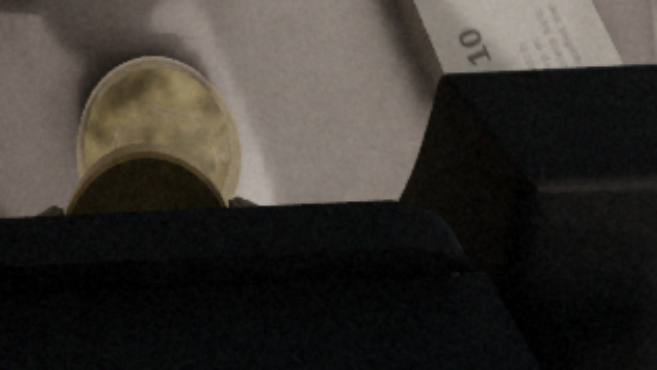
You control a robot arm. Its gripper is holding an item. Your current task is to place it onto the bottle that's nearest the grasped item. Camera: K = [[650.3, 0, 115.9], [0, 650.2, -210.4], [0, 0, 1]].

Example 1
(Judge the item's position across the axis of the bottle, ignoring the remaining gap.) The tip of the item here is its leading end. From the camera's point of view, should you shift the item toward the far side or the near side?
The near side
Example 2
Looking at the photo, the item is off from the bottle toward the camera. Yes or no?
No
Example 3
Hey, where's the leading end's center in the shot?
(147, 236)
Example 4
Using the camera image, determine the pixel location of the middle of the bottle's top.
(166, 175)
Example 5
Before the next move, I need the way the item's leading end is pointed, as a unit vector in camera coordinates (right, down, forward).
[0.01, 0.30, 0.95]
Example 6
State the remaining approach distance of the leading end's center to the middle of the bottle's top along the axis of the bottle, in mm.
Hard to tell when looking along the axis: probably 19 to 39 mm. A side view would settle it.
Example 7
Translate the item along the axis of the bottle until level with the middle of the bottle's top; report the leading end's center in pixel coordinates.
(142, 205)
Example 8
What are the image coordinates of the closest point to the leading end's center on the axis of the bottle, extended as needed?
(175, 201)
